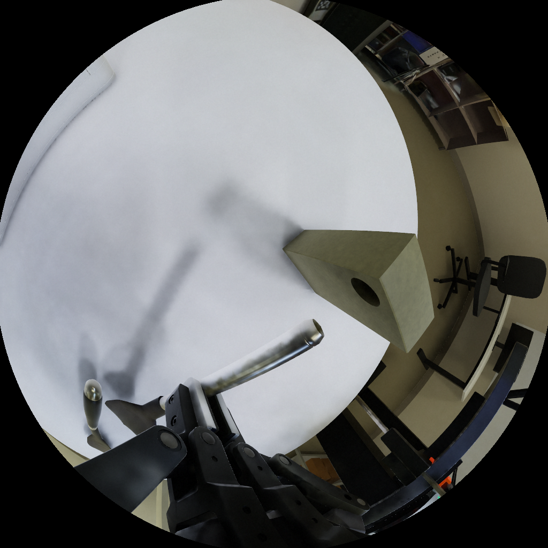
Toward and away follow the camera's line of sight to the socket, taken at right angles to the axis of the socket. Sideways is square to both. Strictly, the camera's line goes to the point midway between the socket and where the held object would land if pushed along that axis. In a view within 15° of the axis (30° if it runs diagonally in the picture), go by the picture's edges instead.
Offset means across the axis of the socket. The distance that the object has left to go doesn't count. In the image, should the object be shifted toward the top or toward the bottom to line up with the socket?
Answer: Toward the bottom

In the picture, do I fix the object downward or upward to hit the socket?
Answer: Fix it downward in the picture.

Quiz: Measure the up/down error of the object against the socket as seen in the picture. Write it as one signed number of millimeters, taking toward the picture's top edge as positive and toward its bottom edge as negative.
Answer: +3 mm

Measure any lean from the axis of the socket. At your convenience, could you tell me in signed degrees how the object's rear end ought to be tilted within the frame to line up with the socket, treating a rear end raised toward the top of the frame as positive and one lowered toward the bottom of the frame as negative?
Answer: -8°

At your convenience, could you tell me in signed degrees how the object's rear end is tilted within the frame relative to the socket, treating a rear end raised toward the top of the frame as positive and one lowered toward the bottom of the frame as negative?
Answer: +8°

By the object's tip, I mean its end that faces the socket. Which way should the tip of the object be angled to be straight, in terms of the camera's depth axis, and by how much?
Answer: Away from the camera, 12°

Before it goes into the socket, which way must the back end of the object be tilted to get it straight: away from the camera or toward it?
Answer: The back end must be tilted 12° toward the camera.
